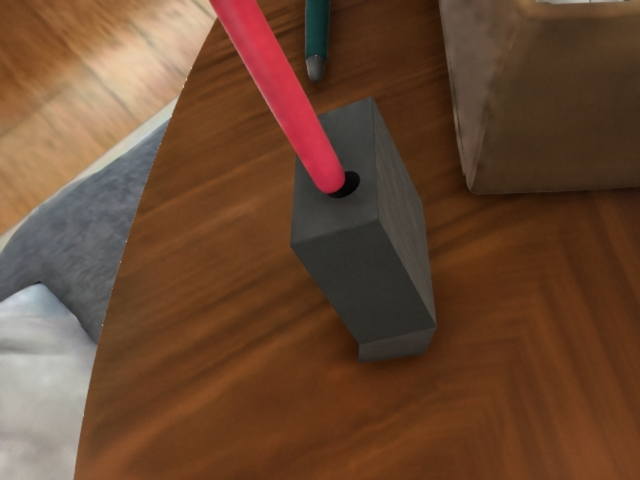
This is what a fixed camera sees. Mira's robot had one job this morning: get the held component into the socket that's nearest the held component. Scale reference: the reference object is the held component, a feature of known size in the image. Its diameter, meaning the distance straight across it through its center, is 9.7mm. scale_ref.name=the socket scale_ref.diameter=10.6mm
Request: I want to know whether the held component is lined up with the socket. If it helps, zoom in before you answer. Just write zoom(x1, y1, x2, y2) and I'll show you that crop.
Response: zoom(250, 90, 390, 230)
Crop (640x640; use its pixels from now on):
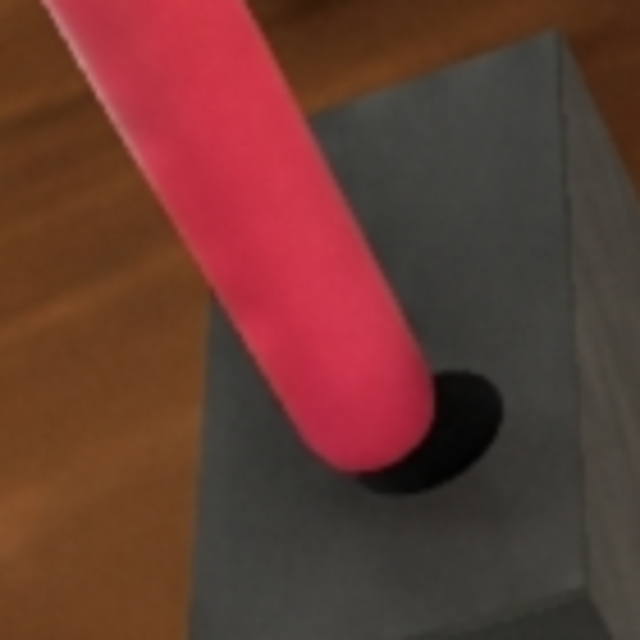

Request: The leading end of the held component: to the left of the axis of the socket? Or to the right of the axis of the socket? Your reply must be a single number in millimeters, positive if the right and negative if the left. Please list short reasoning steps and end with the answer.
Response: Leading end at x=383, y=436, socket at x=425, y=432
Gap along the axis ≈ 1.3 mm
Pushed straight in, it lands at x=391, y=450
Its miss has a component of 38.3 px to the left
Scale that way ≈ 16.08 px/mm
Offset = 38.3 / 16.08 = 2.4 mm
So: -2.4

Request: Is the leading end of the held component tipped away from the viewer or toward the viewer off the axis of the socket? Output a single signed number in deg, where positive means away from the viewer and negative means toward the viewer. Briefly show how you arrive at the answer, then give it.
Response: If it were straight, the held component would be seen about 51° from end-on
It's seen about 51° from end-on
Its tail end leans 51 - 51 = 0°
So: 0
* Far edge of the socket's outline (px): x=399, y=387
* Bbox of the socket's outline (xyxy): [349, 371, 503, 496]
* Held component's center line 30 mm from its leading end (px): x=181, y=68
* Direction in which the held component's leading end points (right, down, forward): [0.39, 0.63, 0.67]
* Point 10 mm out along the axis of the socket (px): x=361, y=319
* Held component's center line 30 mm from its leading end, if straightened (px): x=171, y=71
